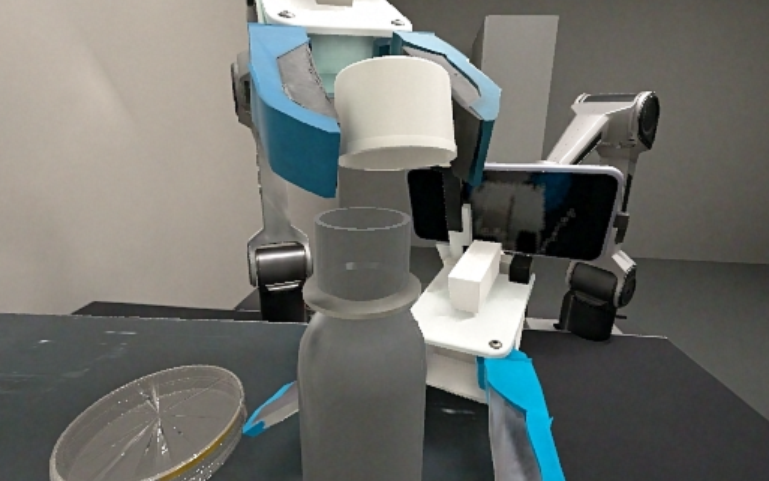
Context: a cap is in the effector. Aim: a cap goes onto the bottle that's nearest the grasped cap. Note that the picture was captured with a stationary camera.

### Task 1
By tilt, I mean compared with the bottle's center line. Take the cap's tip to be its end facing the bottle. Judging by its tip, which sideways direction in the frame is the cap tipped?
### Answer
Right
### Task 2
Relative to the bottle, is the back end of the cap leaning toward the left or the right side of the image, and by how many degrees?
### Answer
Toward the left side, 3.6 degrees
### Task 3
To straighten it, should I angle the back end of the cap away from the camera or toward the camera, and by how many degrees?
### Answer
Toward the camera, 15.6 degrees
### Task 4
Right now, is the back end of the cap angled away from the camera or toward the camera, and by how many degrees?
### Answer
Away from the camera, 15.6 degrees
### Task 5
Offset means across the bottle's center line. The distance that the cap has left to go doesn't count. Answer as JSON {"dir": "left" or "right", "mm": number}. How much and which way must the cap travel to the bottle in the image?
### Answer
{"dir": "left", "mm": 12}
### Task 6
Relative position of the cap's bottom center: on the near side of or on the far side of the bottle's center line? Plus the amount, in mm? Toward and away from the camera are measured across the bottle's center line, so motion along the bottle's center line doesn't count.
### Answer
Hard to tell from this view: somewhere between 6 mm to the near side and 4 mm to the far side. A closer look or another angle would help.
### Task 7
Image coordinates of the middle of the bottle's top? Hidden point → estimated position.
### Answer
(363, 217)
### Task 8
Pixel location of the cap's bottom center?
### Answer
(396, 160)
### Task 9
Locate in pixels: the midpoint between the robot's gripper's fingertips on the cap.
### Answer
(408, 163)
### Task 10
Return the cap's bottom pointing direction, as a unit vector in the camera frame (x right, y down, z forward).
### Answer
[0.05, 1.00, -0.01]
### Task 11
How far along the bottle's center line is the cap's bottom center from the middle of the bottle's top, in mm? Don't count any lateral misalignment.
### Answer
21 mm
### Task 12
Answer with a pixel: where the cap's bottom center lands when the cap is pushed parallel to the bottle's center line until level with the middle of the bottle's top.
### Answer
(395, 219)
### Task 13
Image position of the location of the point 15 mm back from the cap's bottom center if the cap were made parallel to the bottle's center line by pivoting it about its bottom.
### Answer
(397, 114)
